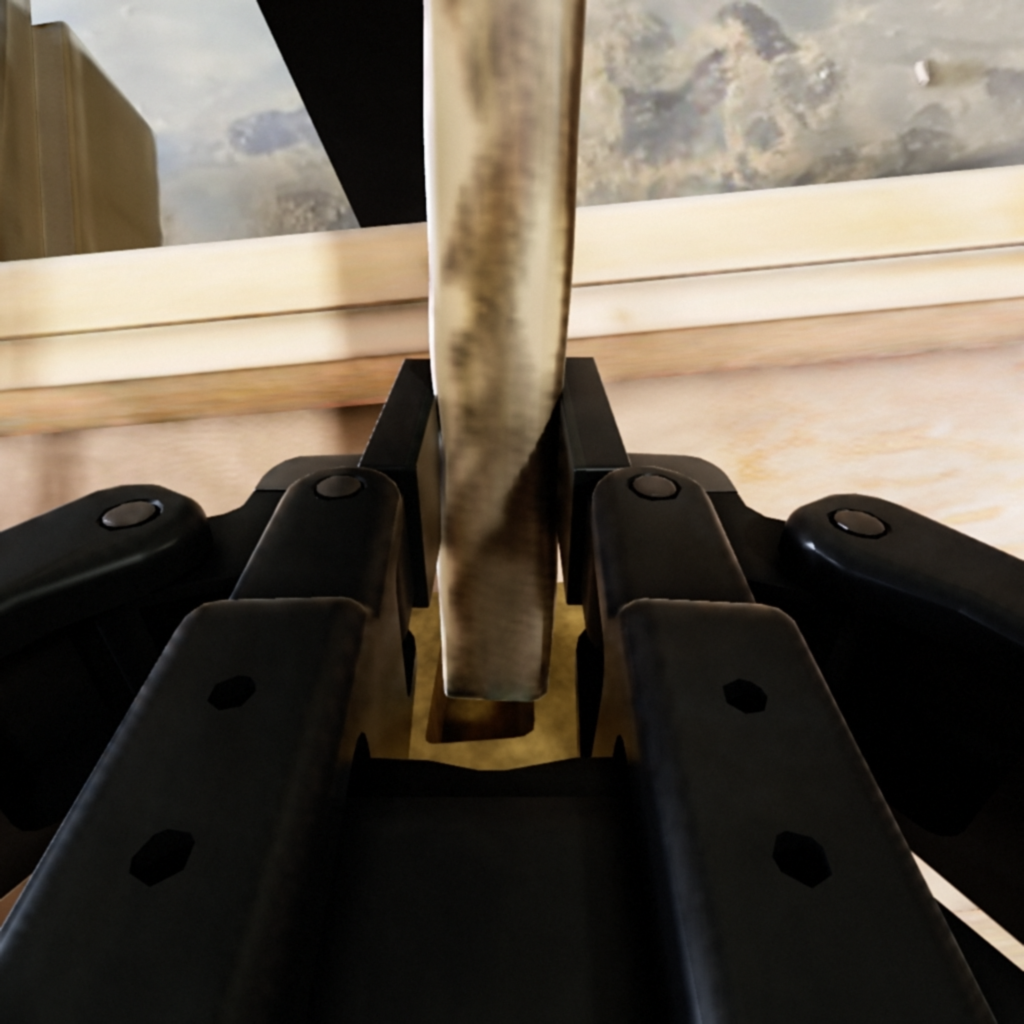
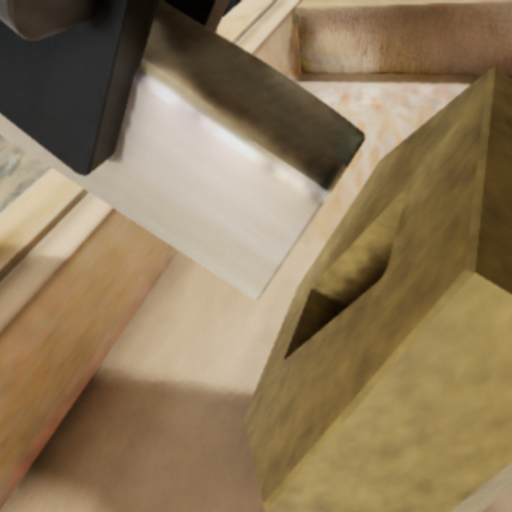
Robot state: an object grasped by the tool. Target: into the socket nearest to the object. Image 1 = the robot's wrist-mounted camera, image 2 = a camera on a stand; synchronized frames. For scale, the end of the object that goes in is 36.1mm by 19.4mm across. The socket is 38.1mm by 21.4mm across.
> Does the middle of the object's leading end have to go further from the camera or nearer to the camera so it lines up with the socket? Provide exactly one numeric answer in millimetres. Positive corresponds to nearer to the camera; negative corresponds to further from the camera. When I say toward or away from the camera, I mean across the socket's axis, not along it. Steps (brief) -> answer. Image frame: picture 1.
Picture 1: leading end at [502, 642], socket at [483, 673]
Picture 2: leading end at [307, 226], socket at [338, 282]
Let g be the gap along the axis, d the offset away from picture 1's camera, and s the offset to the right in picture 1
s ≈ 4.7 mm
In picture 1 it looks 5.4 mm out along the axis: 0.78 g + 0.62 d - 0.01 s = 5.4
In picture 2 it looks -6.4 mm across the axis (down is positive): 0.72 d - 0.69 s = -6.4
Solving: g = 10.5 mm, d = -4.4 mm
Final answer: -4.4
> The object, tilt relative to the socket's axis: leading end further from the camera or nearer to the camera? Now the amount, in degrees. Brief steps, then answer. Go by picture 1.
If it were straight, the object would be seen about 54° from end-on
It's seen about 55° from end-on
Its back end leans 55 - 54 = 1° further from the camera, so its leading end points nearer to the camera
Final answer: 1° nearer
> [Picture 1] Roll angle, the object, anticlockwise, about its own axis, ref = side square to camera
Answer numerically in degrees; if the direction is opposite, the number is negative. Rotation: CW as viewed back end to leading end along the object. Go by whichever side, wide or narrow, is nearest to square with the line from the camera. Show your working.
Across its leading end, its midline runs from [454, 640] to [550, 644]
Square to the camera, that would run from [454, 641] to [550, 642]
So it's rolled about 3° clockwise
Final answer: -3
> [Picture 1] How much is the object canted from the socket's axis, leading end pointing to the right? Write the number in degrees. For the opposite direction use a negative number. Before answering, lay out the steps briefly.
Leading end at [502, 642]
50 mm back along its center line: [506, 395]
If it were straight, that would be at [472, 398]
The difference has a component of 34.1 px to the right
At about 5.91 px/mm, that's 34.1 / 5.91 = 5.8 mm
Its back end leans asin(5.8 / 50) = 7° that way, so its leading end points to the left
Final answer: -7
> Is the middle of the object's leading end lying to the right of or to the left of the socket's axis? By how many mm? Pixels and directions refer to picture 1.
4.7 mm right
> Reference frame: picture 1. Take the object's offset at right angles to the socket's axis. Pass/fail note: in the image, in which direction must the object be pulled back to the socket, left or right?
Left
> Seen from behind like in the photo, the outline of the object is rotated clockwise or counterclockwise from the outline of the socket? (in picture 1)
clockwise
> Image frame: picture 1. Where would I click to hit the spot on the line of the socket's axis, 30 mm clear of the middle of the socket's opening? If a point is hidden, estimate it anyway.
[466, 550]
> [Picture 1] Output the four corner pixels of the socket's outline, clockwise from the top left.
[444, 625], [531, 619], [536, 736], [422, 744]
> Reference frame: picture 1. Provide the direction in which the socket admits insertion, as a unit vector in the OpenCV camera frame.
[0.09, 0.91, 0.41]
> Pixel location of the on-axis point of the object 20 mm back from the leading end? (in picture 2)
[217, 165]
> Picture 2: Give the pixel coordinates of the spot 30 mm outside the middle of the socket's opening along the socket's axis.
[197, 202]
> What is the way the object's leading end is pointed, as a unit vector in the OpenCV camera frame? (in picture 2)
[0.84, 0.55, 0.07]
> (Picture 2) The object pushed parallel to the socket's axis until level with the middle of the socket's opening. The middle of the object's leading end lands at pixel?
[355, 253]
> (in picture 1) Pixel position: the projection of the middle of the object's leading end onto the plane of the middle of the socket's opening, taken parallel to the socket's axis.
[507, 683]
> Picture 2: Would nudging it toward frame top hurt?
Yes
